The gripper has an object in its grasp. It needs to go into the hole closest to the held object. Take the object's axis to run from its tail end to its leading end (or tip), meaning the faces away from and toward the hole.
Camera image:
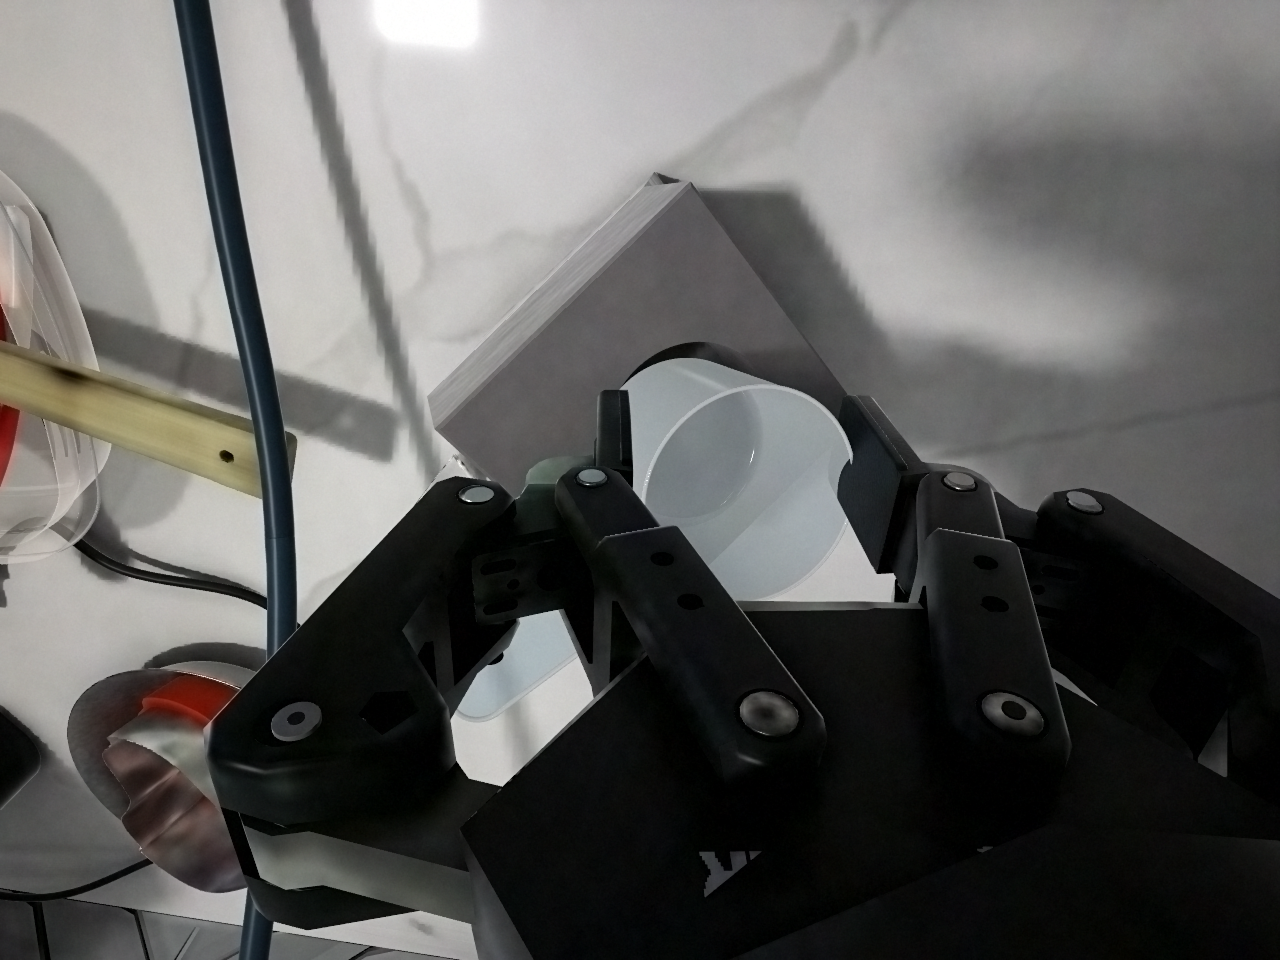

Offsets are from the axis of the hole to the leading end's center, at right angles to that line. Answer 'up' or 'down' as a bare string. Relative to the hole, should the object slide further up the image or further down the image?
up
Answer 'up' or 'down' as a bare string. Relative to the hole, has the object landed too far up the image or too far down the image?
down
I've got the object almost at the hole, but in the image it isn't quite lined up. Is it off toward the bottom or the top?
bottom
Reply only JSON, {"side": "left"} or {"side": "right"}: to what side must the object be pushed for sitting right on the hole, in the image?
{"side": "right"}
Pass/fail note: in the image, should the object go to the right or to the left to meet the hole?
To the right
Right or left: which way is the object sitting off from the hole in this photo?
left
